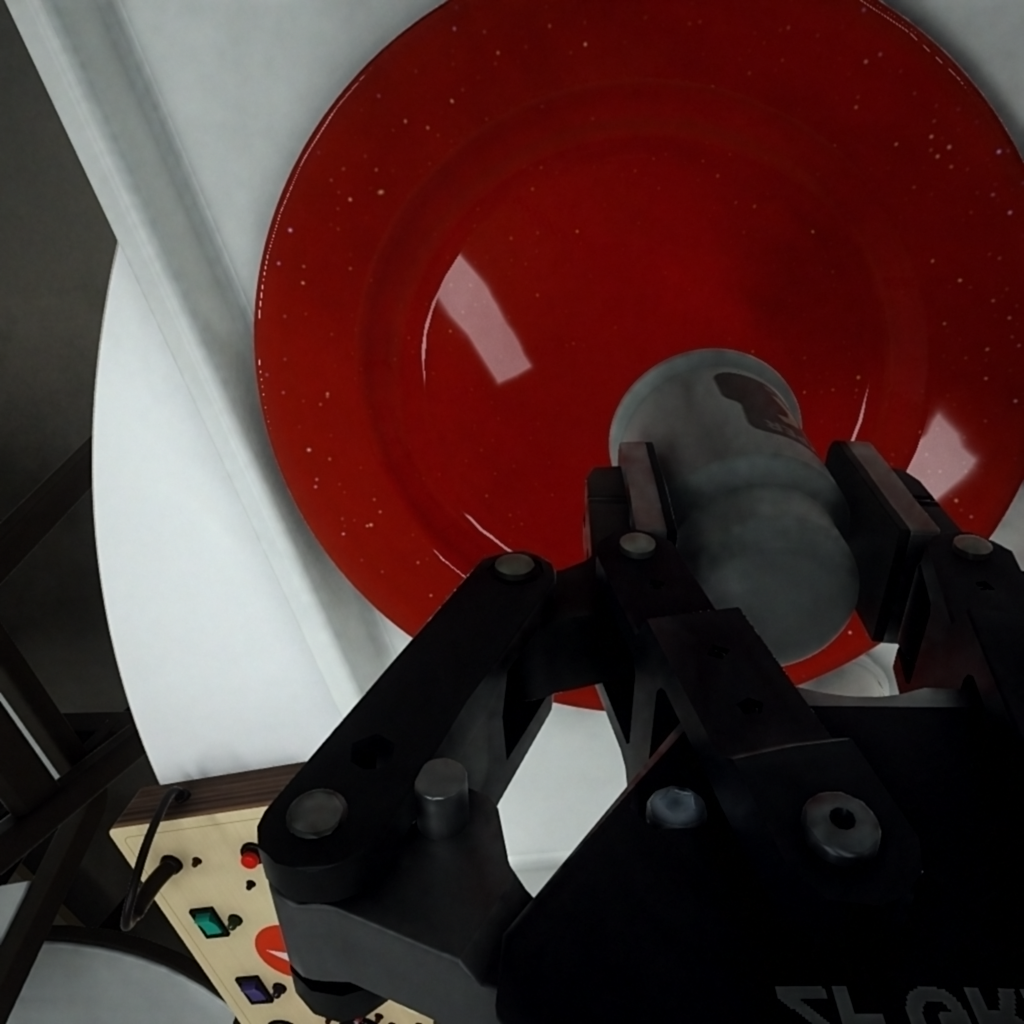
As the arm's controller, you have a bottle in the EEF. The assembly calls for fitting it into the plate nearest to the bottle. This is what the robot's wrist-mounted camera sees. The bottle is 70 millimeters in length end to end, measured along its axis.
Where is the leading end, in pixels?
(703, 438)

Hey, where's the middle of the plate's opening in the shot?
(626, 395)

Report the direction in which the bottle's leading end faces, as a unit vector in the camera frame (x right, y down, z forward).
[0.03, -0.48, 0.88]

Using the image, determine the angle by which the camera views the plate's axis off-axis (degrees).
18.8°

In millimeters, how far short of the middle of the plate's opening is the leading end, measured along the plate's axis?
86.9 mm

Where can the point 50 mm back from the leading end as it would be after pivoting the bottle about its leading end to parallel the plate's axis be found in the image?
(714, 536)

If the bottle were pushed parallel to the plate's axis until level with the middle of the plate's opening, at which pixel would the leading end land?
(692, 341)

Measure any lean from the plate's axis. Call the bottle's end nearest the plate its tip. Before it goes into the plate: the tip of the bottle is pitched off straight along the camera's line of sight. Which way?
Toward the lens

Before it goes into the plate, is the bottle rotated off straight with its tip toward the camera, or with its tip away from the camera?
It's rotated with its tip toward the camera.

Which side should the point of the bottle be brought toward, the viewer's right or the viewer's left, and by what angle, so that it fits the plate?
The viewer's right, 7.1°

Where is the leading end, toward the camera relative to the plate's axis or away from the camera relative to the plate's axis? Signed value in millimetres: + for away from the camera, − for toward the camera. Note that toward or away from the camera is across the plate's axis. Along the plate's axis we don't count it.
-18.7

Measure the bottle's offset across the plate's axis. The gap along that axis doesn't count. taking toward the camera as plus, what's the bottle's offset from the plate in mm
+18.7 mm
